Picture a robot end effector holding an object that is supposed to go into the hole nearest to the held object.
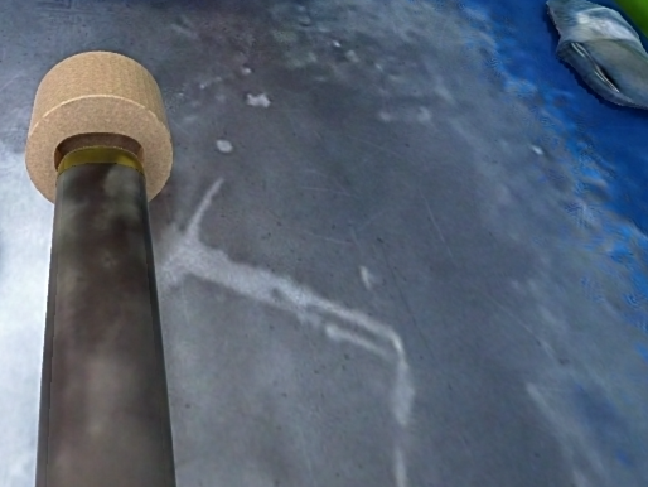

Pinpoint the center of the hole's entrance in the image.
(99, 159)

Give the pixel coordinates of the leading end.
(100, 166)

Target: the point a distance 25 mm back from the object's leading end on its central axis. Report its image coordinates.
(101, 219)

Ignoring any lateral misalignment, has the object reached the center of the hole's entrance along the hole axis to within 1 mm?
yes

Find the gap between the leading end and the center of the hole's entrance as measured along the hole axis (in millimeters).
0.4 mm

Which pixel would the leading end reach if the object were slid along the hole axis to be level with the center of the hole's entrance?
(100, 165)

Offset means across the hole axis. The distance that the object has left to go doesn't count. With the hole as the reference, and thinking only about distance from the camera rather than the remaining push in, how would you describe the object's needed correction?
Closer to the camera

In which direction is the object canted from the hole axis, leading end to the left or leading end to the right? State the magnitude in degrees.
0 degrees
